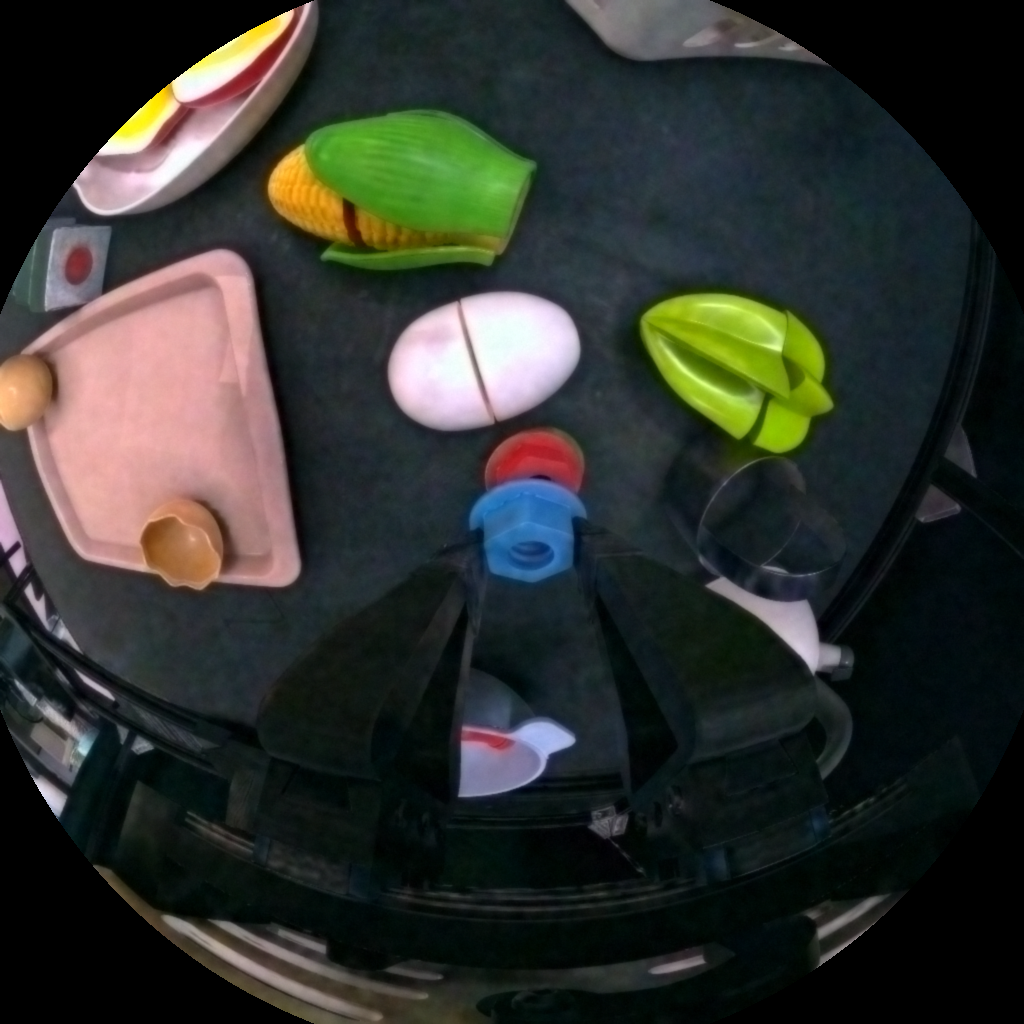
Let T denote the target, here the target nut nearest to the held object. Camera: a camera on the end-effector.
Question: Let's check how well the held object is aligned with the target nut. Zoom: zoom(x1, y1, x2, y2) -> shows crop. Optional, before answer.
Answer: zoom(400, 440, 580, 620)
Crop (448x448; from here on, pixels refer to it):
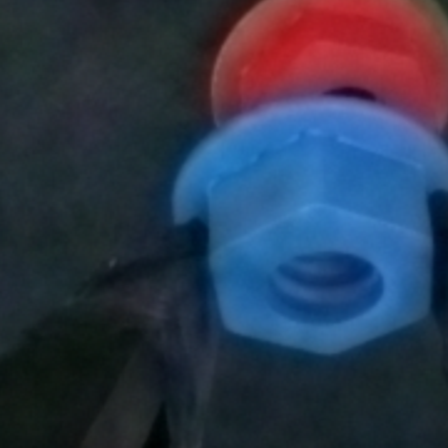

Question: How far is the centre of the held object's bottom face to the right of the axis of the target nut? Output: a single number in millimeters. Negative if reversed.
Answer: -5

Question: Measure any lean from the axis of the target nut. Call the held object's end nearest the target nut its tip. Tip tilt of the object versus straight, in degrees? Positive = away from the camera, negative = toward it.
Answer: -14°

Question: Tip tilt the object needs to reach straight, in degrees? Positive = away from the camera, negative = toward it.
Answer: +14°

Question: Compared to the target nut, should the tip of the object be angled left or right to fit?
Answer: Left.

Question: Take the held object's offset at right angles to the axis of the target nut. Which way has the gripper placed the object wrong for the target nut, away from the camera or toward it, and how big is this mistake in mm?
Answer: Away from the camera, 1 mm.
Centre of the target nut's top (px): [346, 133]
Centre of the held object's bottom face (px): [318, 201]
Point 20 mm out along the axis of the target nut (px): [370, 219]
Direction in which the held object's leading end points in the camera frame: [-0.02, -0.72, 0.70]
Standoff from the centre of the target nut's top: 12 mm
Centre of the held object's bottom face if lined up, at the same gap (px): [360, 183]
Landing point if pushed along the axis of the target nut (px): [308, 150]
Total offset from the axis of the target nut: 5 mm
